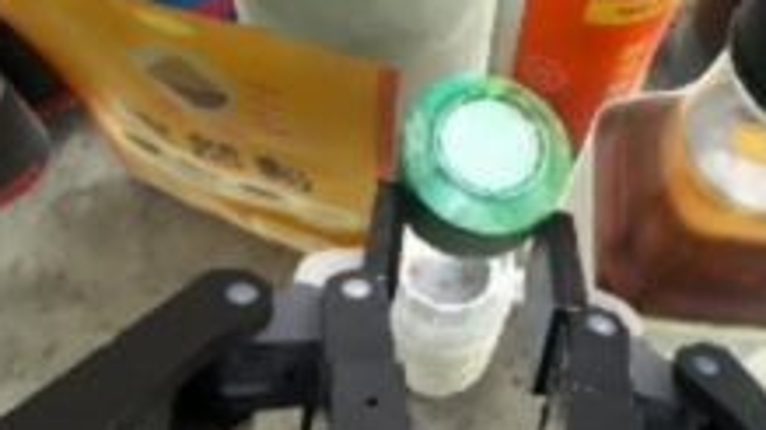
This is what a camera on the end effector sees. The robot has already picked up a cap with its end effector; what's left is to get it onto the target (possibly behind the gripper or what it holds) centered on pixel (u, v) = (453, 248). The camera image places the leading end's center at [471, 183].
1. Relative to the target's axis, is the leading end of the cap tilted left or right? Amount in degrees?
8° left

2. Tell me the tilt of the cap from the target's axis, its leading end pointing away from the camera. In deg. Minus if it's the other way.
-3

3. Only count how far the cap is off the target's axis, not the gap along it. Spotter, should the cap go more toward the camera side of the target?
Yes

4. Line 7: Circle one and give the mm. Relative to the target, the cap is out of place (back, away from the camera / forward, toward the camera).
Back, away from the camera, 7 mm
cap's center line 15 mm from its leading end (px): [484, 156]
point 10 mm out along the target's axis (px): [455, 235]

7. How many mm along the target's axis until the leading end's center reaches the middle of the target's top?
Unclear from this far: probably 24 to 48 mm. A closer look would help.
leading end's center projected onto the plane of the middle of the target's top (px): [464, 226]
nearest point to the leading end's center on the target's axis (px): [459, 207]
